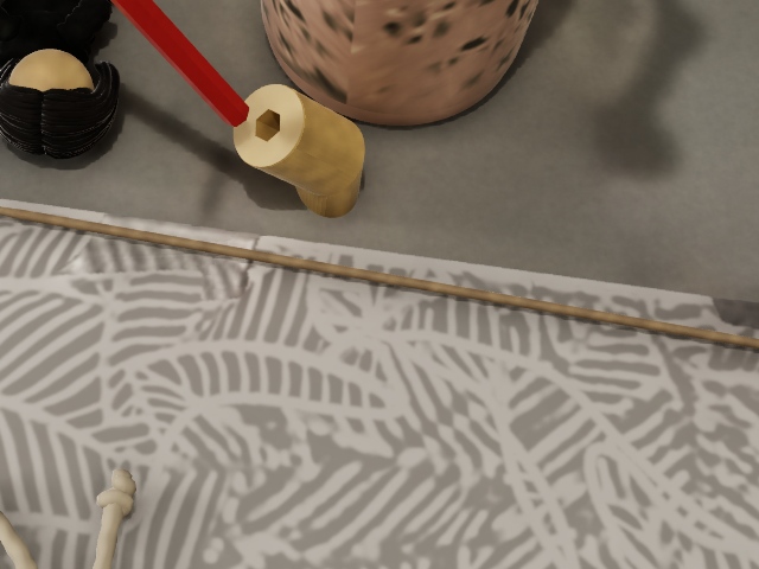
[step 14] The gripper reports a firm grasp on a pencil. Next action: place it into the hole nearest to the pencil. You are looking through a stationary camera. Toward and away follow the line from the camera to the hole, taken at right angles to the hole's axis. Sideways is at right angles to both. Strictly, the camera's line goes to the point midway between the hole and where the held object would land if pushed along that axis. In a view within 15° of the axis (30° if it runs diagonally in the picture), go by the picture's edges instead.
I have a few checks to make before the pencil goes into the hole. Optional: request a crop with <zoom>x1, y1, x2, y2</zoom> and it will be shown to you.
<zoom>160, 30, 320, 190</zoom>
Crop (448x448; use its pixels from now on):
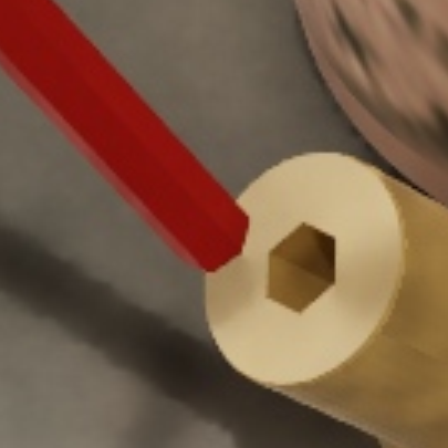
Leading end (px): [220, 244]
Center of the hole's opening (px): [301, 267]
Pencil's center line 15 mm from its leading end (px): [125, 141]
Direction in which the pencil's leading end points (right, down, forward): [0.49, 0.53, 0.70]
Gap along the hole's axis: 10 mm
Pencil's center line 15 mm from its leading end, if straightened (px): [118, 194]
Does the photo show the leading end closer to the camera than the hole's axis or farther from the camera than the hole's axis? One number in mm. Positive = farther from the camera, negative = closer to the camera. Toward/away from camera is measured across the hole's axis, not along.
1
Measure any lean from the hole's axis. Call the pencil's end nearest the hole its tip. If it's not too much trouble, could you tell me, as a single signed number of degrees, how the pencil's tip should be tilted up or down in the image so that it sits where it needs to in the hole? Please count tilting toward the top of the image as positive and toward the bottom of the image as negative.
+17°
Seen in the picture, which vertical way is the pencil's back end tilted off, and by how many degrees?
Up, 17°
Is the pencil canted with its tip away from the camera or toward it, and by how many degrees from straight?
Tip toward the camera, 11°
